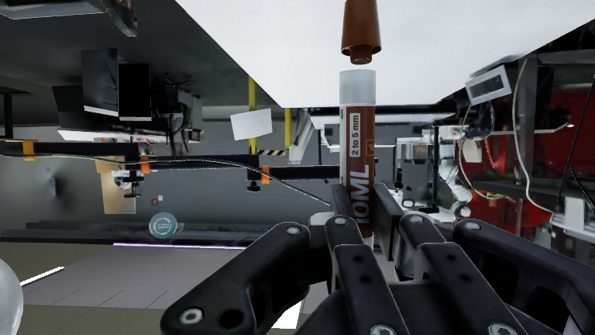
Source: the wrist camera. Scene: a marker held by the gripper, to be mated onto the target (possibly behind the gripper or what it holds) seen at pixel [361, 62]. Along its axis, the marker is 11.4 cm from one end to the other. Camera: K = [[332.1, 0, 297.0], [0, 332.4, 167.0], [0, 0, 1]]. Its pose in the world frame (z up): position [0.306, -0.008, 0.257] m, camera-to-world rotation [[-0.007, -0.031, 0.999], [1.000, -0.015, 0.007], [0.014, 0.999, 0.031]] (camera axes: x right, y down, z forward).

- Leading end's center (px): x=357, y=72
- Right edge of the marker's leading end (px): x=376, y=71
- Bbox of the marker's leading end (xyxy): [339, 69, 376, 74]
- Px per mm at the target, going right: 2.2
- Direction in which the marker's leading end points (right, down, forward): [-0.02, -0.99, -0.13]
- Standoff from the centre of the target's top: 3.0 mm
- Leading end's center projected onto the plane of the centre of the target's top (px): x=357, y=65
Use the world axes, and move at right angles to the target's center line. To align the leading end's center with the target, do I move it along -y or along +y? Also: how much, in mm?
+y, 0.7 mm
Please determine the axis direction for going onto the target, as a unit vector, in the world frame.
[0.00, 0.00, -1.00]
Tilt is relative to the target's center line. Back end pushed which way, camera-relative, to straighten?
Toward the camera.
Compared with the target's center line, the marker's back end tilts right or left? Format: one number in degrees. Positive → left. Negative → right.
1
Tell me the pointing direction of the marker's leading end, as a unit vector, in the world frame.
[-0.10, 0.00, -1.00]
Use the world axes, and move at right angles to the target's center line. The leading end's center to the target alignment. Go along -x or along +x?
-x
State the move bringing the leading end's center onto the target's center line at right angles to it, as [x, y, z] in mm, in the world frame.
[-5.9, 0.7, 0.0]
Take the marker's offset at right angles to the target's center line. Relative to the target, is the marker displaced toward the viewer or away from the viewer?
Away from the viewer
